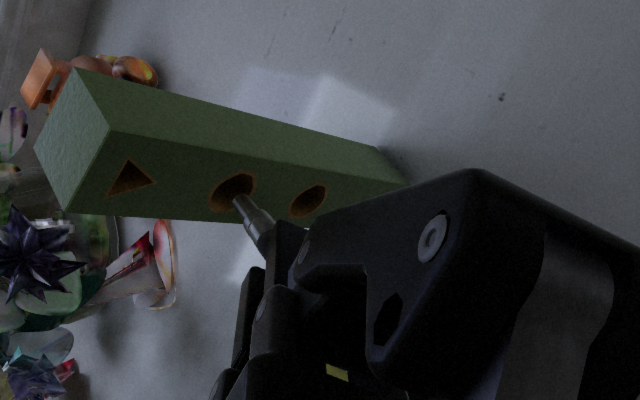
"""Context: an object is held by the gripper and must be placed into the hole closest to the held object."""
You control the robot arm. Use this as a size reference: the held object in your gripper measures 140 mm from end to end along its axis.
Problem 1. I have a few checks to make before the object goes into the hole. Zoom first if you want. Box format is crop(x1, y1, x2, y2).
crop(190, 120, 320, 250)
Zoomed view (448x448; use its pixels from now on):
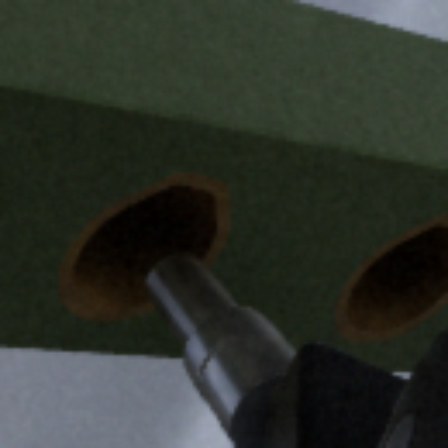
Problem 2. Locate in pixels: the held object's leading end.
(173, 278)
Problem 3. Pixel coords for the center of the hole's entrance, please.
(148, 248)
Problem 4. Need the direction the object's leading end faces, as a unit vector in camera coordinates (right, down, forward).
[-0.51, -0.54, 0.67]
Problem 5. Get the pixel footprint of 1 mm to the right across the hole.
10.5
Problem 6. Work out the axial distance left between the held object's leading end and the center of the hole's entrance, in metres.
0.0060
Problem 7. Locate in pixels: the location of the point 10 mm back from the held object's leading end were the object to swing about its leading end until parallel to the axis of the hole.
(225, 352)
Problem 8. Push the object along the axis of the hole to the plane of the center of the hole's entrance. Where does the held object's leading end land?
(143, 235)
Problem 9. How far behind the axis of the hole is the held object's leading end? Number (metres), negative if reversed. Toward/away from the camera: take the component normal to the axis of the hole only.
-0.0021
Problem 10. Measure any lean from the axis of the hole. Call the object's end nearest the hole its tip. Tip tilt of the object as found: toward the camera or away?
As found, the tip is tilted 12° away from the camera.
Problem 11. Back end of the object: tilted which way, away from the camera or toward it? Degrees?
Toward the camera, 12°
